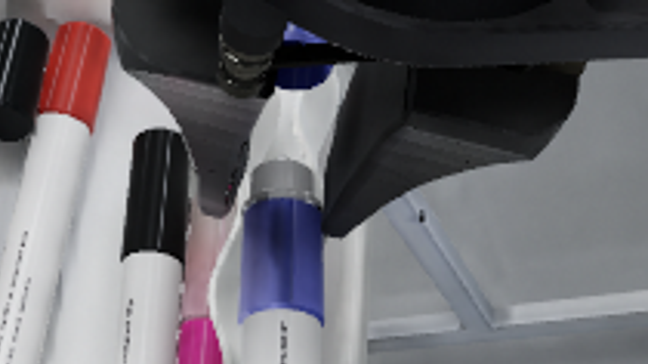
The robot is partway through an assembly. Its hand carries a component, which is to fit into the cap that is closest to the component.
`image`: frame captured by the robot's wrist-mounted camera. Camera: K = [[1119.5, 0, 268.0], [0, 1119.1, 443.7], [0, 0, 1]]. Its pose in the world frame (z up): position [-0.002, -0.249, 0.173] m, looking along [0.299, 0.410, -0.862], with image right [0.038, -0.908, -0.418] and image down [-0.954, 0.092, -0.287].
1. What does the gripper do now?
Tilt the component's back end 5 degrees left and 7 degrees toward the camera, pivoting on its leading end. Move the component 3.1 mm toward the camera. Then push it straight in.
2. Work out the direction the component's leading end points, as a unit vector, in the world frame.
[1.00, 0.02, 0.00]
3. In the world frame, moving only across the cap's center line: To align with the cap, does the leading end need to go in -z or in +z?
+z
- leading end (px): (282, 156)
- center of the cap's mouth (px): (292, 66)
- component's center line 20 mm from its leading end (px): (281, 241)
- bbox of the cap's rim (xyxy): [259, 40, 326, 90]
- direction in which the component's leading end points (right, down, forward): [0.02, -0.95, 0.30]
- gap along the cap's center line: 22.0 mm
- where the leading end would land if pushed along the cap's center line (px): (291, 76)
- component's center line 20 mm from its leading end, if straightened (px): (273, 234)
